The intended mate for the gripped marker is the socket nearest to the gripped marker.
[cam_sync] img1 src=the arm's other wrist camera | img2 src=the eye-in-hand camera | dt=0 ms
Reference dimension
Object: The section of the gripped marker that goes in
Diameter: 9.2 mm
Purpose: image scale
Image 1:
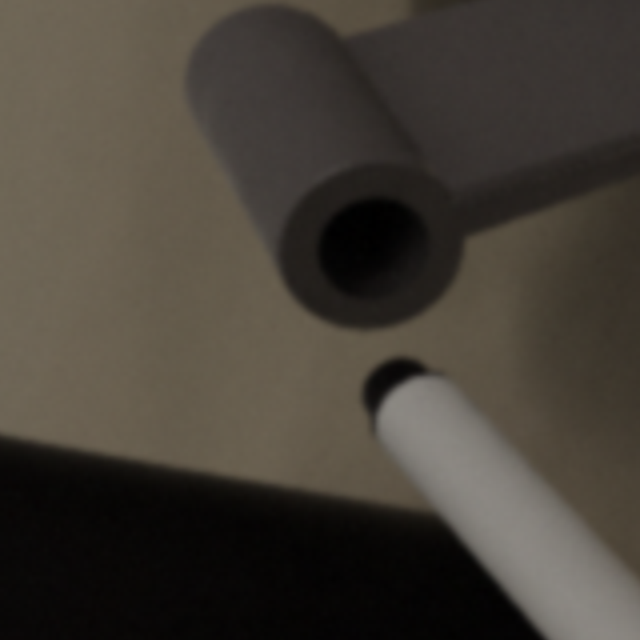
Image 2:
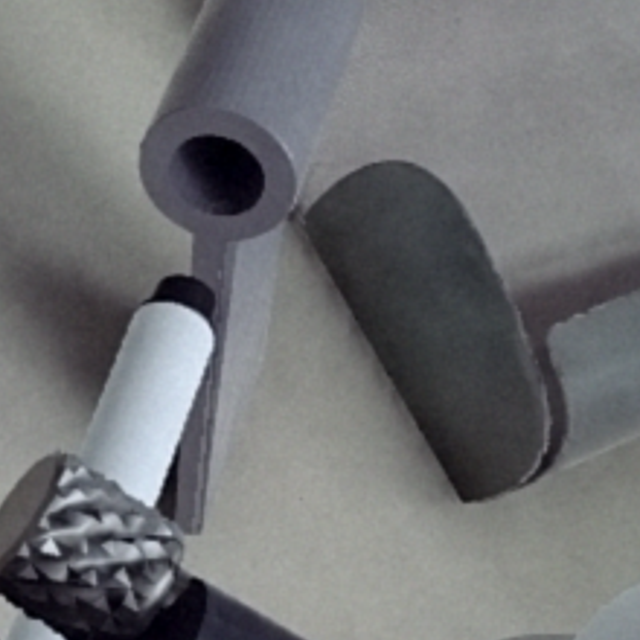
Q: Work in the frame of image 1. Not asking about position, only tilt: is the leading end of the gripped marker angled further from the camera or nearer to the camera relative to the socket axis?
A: Nearer
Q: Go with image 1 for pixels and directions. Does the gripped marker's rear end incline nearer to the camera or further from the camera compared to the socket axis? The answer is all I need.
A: Further
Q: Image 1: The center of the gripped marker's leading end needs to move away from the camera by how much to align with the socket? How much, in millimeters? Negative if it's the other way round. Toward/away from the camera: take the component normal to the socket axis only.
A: 5
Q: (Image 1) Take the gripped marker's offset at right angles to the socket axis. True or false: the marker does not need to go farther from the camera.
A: False
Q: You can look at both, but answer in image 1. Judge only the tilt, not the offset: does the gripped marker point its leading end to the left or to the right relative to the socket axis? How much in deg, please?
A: 7 deg left
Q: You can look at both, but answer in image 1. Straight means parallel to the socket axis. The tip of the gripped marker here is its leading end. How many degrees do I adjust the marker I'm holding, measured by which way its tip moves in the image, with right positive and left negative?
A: 7°
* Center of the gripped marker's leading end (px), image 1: [395, 389]
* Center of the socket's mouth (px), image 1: [374, 249]
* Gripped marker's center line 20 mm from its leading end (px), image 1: [493, 498]
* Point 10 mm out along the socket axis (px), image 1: [403, 295]
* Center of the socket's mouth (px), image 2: [216, 176]
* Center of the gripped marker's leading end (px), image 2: [186, 295]
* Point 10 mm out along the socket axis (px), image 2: [196, 225]
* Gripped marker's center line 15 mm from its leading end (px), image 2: [148, 396]
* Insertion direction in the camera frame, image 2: [0.28, -0.69, 0.66]
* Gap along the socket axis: 30 mm
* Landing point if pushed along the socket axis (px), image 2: [249, 140]
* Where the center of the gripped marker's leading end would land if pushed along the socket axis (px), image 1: [308, 240]
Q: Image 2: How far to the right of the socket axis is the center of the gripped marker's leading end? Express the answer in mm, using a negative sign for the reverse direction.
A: 2
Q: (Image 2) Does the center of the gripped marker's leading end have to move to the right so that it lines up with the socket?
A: No
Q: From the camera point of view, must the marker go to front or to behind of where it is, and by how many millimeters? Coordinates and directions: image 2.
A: To behind, 7 mm
